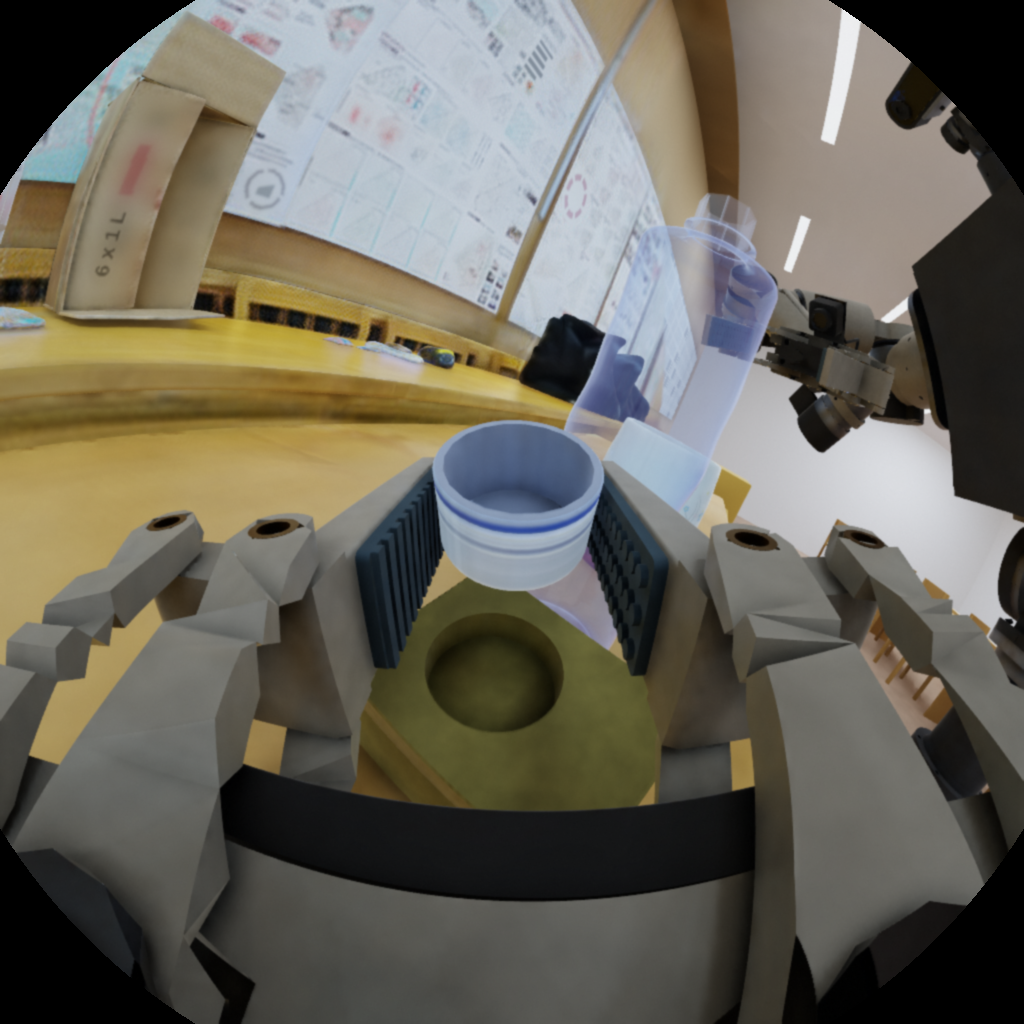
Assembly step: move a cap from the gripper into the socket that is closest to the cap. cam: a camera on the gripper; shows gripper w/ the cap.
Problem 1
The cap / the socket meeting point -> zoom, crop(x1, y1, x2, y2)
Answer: crop(200, 290, 710, 800)
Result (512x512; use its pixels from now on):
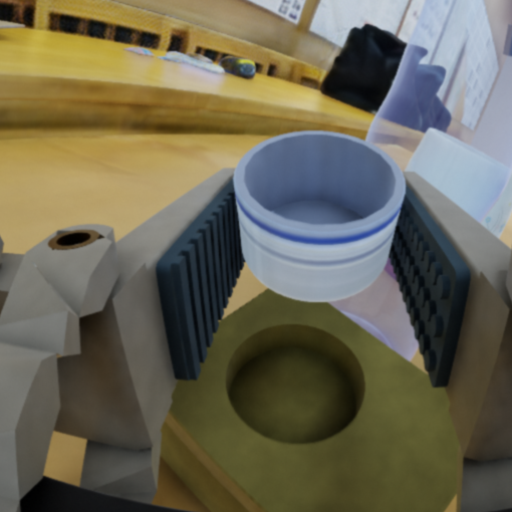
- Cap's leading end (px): [315, 247]
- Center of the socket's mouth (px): [296, 379]
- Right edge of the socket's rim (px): [365, 388]
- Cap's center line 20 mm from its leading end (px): [320, 176]
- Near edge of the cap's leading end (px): [306, 304]
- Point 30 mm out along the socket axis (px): [307, 309]
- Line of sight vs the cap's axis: 44°
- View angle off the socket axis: 30°
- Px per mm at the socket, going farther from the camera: 3.2
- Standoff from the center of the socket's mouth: 34 mm
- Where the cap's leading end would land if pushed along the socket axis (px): [301, 334]

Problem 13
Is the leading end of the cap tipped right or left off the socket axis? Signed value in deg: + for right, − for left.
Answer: +3

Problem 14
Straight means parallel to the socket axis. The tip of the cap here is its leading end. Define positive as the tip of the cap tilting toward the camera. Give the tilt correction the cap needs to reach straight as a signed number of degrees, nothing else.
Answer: 4

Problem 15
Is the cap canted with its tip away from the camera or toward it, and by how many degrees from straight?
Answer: Tip away from the camera, 4°

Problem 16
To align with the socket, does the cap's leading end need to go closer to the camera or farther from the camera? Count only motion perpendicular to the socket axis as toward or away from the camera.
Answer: Closer
